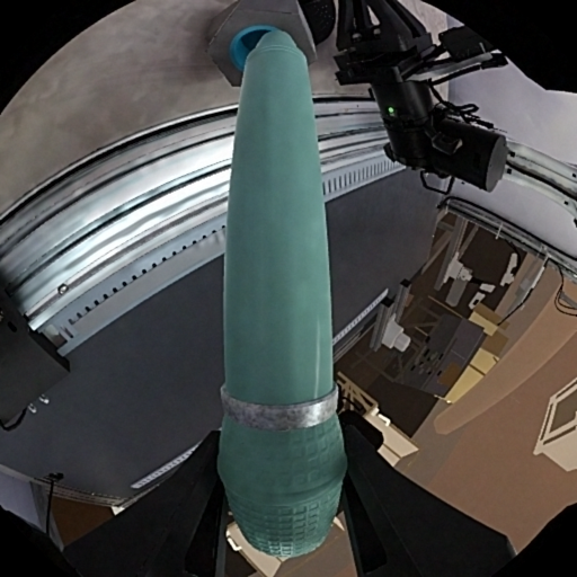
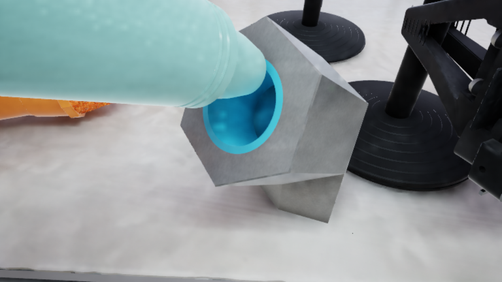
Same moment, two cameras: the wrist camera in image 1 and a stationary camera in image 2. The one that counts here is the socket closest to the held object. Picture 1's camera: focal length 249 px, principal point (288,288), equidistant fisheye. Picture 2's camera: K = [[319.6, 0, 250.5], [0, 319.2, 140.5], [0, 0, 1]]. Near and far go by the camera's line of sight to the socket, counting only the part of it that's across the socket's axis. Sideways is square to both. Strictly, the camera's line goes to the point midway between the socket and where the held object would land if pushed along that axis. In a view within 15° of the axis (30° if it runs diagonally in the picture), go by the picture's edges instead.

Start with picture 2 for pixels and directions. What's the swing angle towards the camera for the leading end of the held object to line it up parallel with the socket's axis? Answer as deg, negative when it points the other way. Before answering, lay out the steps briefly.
If it were straight, the held object would be seen about 40° from end-on
It's seen about 35° from end-on
Its back end leans 40 - 35 = 5° closer to the camera, so its leading end points farther from the camera
So: 5
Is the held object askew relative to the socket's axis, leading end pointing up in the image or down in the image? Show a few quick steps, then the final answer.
Leading end at (247,70)
50 mm back along its center line: (123,35)
If it were straight, that would be at (116,12)
The difference has a component of 19.7 px down in the image
At about 4.55 px/mm, that's 19.7 / 4.55 = 4.3 mm
Its back end leans asin(4.3 / 50) = 5° that way, so its leading end points up in the image
So: Up
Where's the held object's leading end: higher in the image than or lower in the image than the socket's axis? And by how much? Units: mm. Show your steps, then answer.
Leading end at (247,70), socket at (239,103)
Gap along the axis ≈ 3.0 mm
Pushed straight in, it lands at (252,73)
Its miss has a component of 33.2 px up in the image
Scale that way ≈ 2.77 px/mm
Offset = 33.2 / 2.77 = 12.0 mm
So: 12.0 mm higher
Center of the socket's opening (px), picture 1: (261,52)
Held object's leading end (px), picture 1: (276,41)
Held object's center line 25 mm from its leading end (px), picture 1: (275,63)
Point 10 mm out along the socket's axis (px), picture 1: (260,58)
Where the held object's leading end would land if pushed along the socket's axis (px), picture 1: (276,39)
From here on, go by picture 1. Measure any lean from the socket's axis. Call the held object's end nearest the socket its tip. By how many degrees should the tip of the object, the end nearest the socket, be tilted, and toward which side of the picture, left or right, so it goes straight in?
2° to the right
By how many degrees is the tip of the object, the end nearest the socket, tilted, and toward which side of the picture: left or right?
2° to the left
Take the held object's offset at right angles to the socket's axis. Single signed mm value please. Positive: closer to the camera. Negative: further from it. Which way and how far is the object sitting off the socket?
9.4
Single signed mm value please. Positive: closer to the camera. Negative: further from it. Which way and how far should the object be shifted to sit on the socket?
-9.4
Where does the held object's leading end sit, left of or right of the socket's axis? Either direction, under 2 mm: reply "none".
Right
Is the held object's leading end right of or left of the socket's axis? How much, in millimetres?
7.4 mm right
